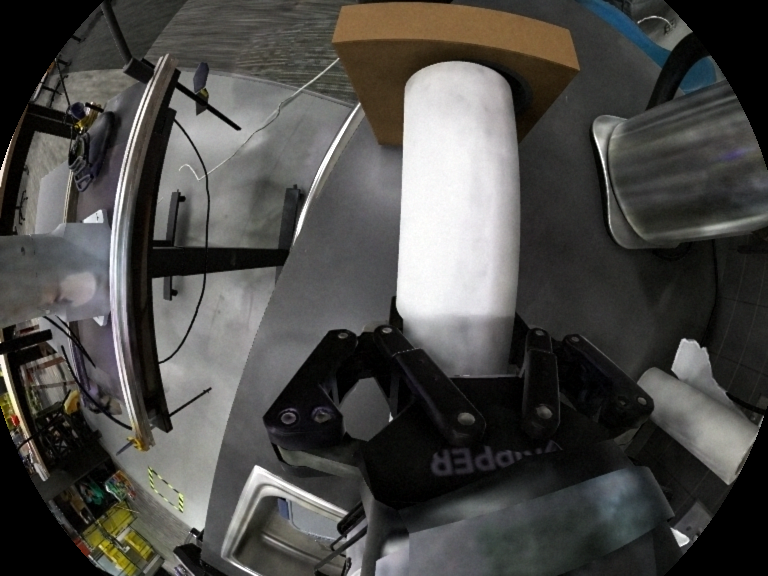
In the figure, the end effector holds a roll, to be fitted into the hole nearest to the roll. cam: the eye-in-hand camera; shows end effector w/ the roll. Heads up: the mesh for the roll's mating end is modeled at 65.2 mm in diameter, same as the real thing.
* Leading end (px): [457, 93]
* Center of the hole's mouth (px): [472, 96]
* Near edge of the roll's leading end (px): [455, 60]
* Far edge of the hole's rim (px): [471, 120]
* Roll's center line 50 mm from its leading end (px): [460, 166]
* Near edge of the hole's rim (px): [473, 63]
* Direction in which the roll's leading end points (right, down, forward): [0.04, -0.99, -0.09]
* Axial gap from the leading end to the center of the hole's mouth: 7.4 mm
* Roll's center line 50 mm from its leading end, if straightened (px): [455, 166]
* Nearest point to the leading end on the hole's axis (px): [472, 105]
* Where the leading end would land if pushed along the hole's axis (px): [458, 84]
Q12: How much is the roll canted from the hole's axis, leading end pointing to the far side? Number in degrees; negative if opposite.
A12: +1
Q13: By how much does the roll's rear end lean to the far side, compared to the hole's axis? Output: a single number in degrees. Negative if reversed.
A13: -1
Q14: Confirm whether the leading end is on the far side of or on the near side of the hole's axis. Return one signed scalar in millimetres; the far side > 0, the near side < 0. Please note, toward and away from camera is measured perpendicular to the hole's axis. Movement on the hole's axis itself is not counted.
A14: -12.9
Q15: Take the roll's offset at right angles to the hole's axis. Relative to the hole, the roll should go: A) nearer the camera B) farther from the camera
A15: B
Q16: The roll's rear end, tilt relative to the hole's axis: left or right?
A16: Right
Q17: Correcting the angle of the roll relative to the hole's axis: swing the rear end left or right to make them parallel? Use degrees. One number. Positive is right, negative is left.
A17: -3
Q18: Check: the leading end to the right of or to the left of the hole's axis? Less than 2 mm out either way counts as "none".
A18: Left
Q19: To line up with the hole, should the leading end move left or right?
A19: Right
